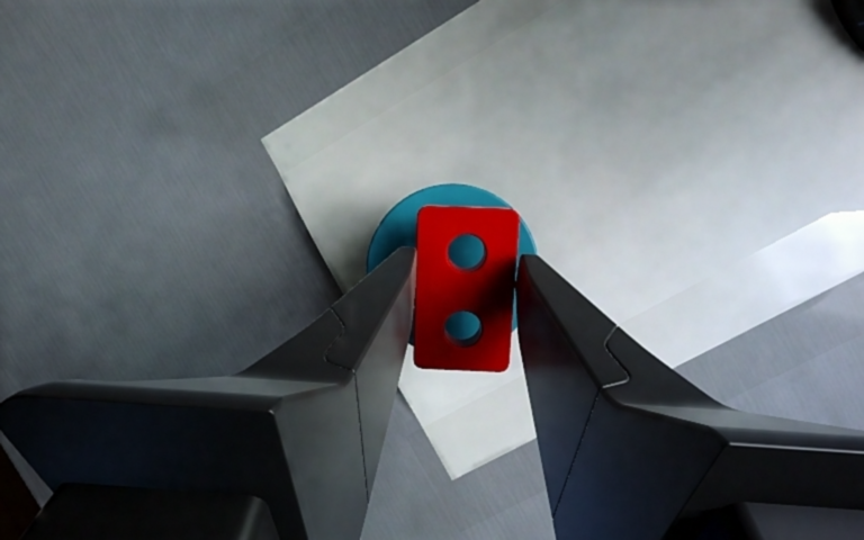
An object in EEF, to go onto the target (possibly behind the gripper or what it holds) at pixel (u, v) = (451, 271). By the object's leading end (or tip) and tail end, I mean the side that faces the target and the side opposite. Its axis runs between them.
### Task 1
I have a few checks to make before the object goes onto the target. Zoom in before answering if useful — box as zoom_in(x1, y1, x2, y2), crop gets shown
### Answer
zoom_in(310, 140, 650, 480)
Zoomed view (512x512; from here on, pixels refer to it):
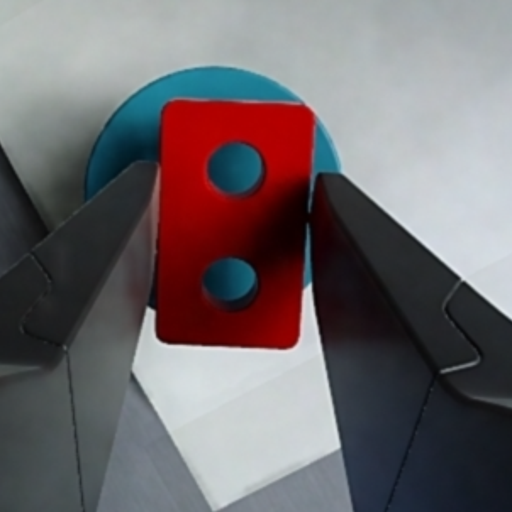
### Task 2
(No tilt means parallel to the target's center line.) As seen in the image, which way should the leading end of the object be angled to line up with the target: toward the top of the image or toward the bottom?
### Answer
bottom
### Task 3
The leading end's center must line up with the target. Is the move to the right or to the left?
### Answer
Left
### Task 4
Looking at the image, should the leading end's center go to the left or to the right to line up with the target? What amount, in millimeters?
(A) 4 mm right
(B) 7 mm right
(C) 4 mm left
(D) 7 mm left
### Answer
C
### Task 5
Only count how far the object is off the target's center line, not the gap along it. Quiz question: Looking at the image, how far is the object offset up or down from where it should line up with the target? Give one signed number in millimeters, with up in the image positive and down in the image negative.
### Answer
-3 mm
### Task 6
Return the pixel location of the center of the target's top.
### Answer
(212, 198)
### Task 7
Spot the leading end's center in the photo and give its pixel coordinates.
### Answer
(230, 220)
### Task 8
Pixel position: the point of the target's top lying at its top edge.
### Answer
(213, 64)
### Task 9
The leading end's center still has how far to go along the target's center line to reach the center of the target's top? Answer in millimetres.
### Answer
Hard to tell from nearly end-on: about 4 to 18 mm. A look from the side would help.
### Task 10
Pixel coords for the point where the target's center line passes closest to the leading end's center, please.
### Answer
(211, 204)
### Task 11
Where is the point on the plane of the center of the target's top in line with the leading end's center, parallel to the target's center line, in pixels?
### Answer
(230, 213)
